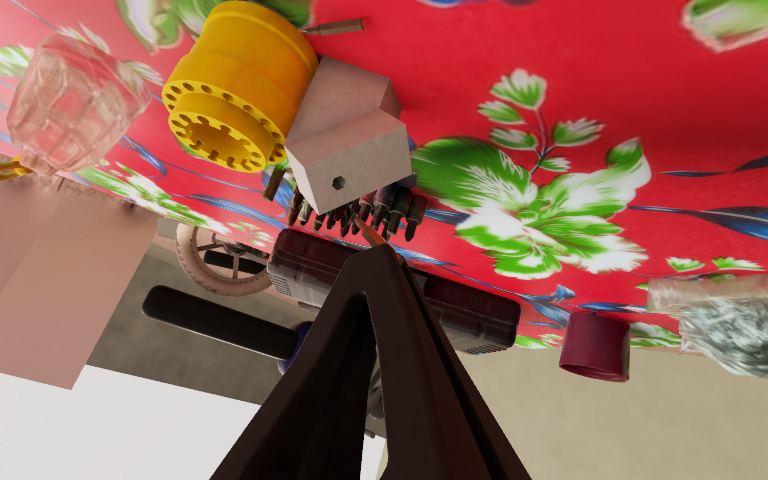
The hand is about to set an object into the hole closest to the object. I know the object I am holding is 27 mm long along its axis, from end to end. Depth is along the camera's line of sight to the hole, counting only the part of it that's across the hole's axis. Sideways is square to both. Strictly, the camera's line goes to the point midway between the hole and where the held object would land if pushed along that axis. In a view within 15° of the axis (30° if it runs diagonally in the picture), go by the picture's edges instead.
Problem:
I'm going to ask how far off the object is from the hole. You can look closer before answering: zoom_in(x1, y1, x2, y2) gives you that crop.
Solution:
zoom_in(310, 160, 410, 260)
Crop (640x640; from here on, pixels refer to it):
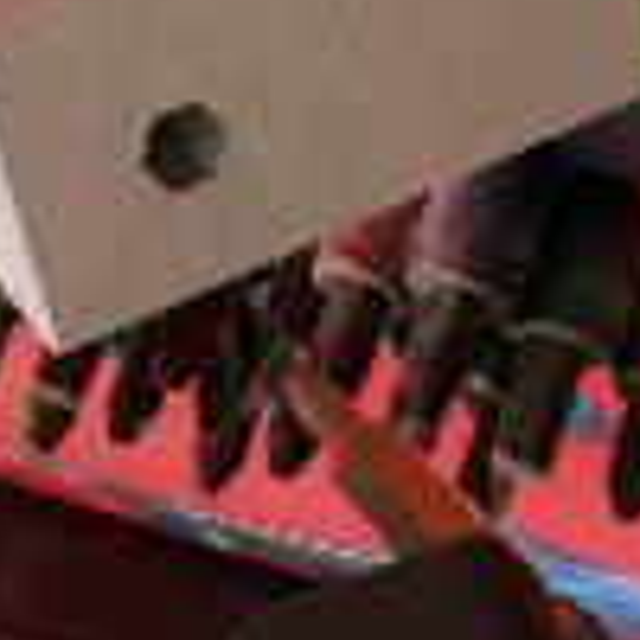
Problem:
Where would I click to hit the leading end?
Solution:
(293, 375)
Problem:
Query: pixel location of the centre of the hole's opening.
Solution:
(184, 148)
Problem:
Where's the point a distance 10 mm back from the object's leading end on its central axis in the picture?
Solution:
(382, 472)
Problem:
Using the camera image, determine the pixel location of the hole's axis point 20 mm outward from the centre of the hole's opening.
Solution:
(339, 305)
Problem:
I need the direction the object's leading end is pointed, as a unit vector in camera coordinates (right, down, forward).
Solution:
[-0.48, -0.50, 0.72]
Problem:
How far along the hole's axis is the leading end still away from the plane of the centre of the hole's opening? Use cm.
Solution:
2.36 cm
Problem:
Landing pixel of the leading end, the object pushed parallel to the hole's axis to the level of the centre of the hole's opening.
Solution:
(113, 180)
